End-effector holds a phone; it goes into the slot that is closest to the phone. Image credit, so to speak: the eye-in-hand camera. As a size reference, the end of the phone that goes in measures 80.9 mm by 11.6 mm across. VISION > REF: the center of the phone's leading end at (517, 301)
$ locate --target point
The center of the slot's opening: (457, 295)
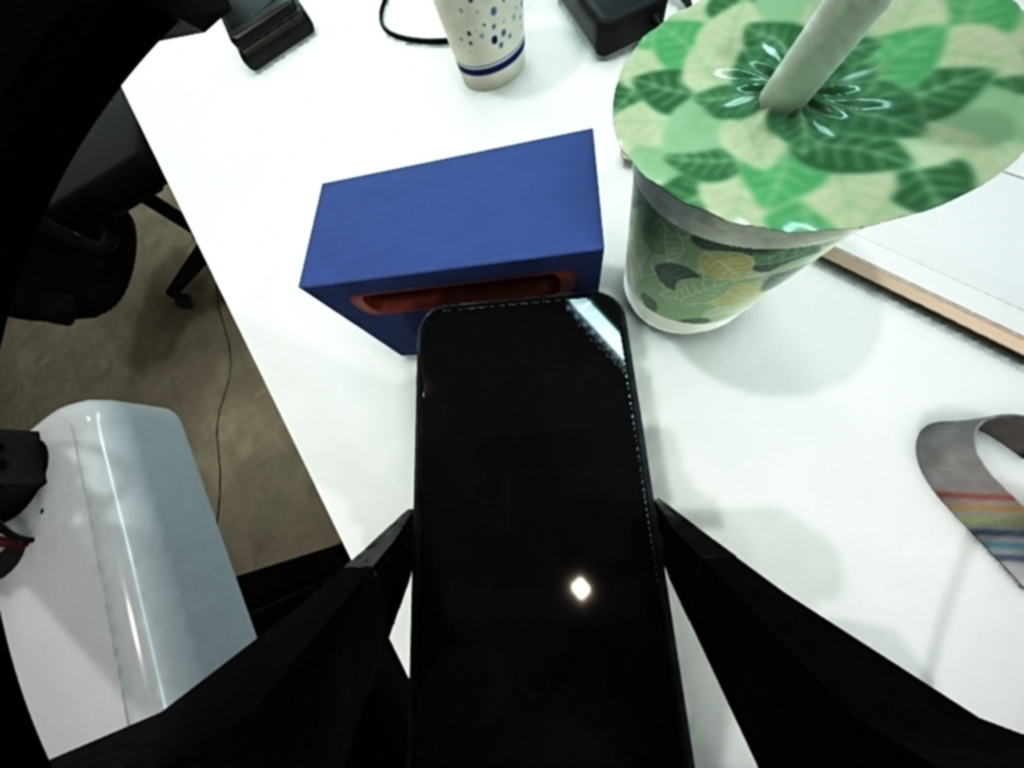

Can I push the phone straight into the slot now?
No. Tilt the phone's tail end 4° left and 2° toward the camera, pivoting on its leading end. Turn it 6° counterclockwise, as seen from its tail end. Shift the phone 24.2 mm left and 4.2 mm away from the camera. Then guide it straight in.

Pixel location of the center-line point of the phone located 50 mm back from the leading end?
(525, 426)

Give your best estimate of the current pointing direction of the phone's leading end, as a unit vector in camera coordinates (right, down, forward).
[-0.05, -0.97, 0.24]

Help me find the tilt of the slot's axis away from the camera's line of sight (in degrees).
58°

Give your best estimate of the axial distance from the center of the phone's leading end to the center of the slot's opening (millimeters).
3.7 mm

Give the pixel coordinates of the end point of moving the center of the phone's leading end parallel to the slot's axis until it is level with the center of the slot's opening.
(517, 293)

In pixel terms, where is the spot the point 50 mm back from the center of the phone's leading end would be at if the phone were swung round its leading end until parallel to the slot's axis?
(517, 425)
